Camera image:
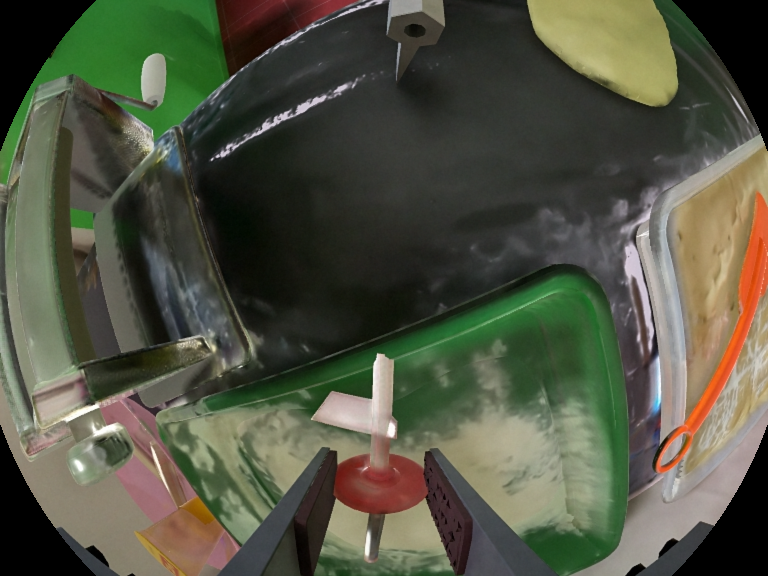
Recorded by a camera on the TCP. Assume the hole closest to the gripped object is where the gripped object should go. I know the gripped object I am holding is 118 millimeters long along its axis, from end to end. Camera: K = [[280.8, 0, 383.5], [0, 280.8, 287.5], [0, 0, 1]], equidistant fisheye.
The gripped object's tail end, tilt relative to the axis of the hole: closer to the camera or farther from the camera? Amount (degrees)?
Closer, 1°
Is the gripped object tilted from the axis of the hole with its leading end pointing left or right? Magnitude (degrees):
0°
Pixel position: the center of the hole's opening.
(415, 30)
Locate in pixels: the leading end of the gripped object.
(383, 351)
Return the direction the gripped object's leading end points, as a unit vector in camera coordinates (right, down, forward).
[0.05, -1.00, -0.09]
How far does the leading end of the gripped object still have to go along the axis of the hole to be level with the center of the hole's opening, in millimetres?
118.0 mm
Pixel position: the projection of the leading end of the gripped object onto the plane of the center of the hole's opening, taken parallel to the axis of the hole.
(399, 30)
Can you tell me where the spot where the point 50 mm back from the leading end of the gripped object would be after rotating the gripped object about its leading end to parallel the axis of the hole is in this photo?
(377, 468)
